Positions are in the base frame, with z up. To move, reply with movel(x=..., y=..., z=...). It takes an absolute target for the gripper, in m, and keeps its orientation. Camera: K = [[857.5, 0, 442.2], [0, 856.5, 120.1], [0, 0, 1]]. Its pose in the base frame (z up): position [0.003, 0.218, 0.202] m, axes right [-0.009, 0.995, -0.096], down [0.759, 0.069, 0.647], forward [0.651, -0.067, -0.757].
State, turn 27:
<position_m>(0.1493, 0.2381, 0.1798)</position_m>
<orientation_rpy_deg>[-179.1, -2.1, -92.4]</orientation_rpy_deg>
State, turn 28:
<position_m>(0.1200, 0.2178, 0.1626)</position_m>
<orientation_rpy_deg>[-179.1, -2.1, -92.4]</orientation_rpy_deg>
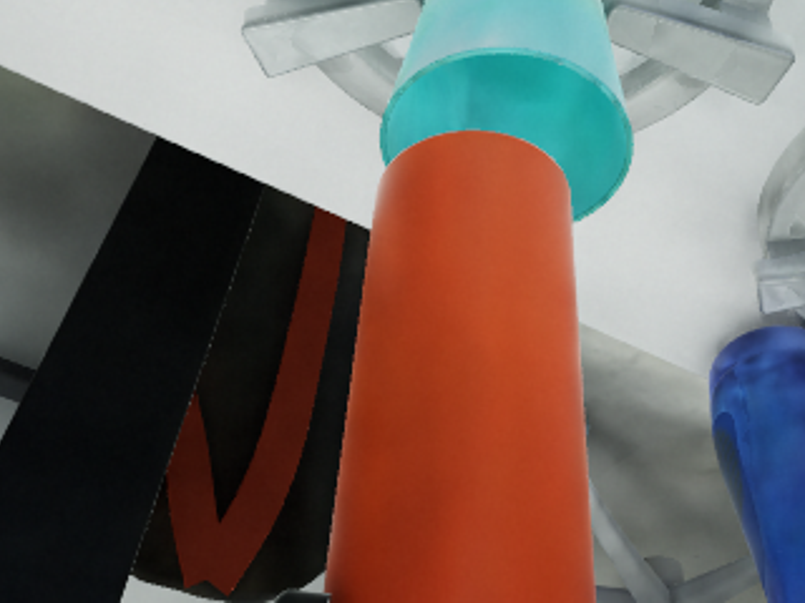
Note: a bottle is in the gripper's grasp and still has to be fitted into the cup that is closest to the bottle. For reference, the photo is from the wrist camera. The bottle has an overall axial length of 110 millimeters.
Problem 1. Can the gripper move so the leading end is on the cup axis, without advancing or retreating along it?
movel(x=0.1195, y=0.2230, z=0.1626)
